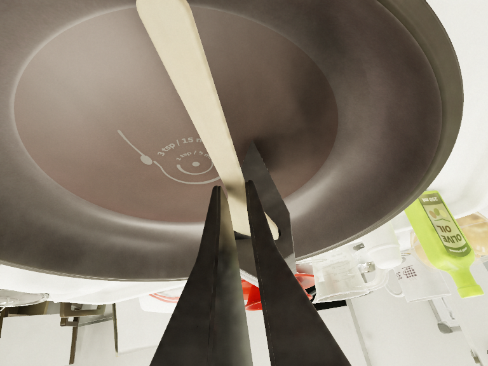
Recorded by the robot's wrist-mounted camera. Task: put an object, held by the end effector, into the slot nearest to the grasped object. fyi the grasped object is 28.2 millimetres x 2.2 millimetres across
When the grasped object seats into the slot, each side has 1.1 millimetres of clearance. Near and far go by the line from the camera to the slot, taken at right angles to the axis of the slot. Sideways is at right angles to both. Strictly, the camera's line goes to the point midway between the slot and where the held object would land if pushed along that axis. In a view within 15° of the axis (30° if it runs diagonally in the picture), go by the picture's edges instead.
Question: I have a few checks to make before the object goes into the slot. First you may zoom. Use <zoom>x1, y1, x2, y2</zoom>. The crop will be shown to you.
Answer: <zoom>180, 120, 320, 260</zoom>
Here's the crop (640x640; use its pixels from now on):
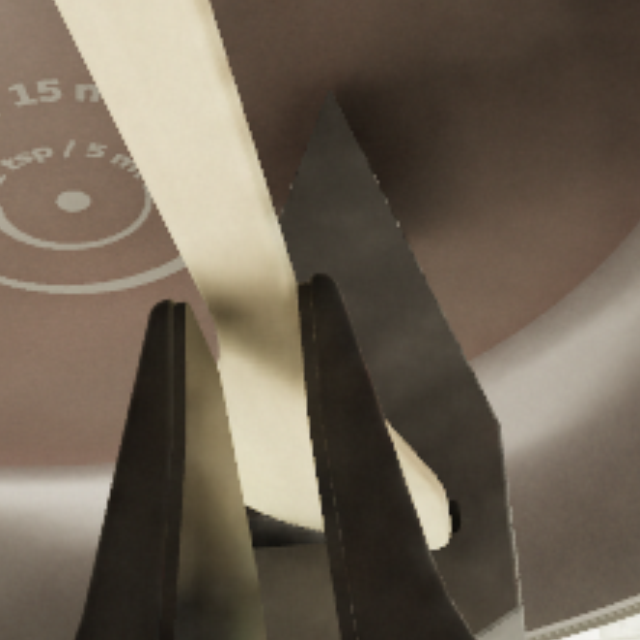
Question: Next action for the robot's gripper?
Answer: Tilt the object's back end 2 deg away from the camera, pivoting on its leading end. Turn it 17 deg counterclockwise, as seen from its back end. Move the object 2 mm away from the camera. Then guide it straight in.
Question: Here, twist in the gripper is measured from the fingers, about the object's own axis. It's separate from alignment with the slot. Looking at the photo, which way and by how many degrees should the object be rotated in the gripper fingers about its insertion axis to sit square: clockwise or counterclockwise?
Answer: counterclockwise, 22°
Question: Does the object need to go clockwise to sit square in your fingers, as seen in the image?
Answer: No
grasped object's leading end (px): x=345, y=529
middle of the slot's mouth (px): x=343, y=525
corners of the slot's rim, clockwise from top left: x=231, y=518, x=459, y=499, x=461, y=532, x=230, y=550
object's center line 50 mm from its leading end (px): x=276, y=358
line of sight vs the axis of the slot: 22 deg
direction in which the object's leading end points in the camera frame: [0.16, 0.48, 0.86]
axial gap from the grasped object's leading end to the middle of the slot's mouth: 4 mm
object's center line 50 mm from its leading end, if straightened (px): x=258, y=345
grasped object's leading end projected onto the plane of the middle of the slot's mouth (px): x=349, y=538
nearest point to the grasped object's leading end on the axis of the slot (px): x=339, y=515
